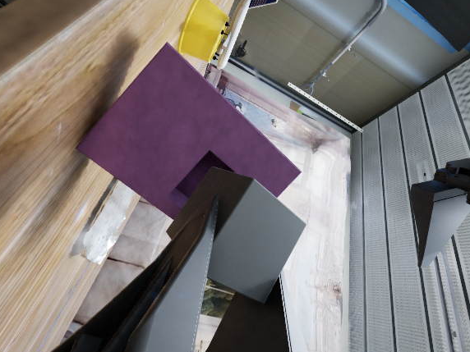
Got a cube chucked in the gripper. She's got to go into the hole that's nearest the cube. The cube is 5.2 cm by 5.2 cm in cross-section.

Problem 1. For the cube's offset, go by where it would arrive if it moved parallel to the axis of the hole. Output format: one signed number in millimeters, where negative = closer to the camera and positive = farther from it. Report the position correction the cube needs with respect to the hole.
-4.6
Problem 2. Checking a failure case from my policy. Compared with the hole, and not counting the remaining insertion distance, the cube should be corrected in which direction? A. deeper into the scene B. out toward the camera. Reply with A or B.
B
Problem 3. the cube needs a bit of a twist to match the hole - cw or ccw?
cw
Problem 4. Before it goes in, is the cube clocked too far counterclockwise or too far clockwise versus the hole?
counterclockwise
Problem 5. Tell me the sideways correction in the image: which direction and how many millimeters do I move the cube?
Left, 2.8 mm
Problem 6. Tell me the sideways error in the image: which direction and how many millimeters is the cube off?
Right, 2.8 mm
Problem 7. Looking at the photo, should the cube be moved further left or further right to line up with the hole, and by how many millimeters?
Further left, 2.8 mm
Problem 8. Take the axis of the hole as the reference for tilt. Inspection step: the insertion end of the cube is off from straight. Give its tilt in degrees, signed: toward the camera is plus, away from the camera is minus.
-5°
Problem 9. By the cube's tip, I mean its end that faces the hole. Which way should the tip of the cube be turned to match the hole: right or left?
Right
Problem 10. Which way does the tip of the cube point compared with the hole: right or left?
Left
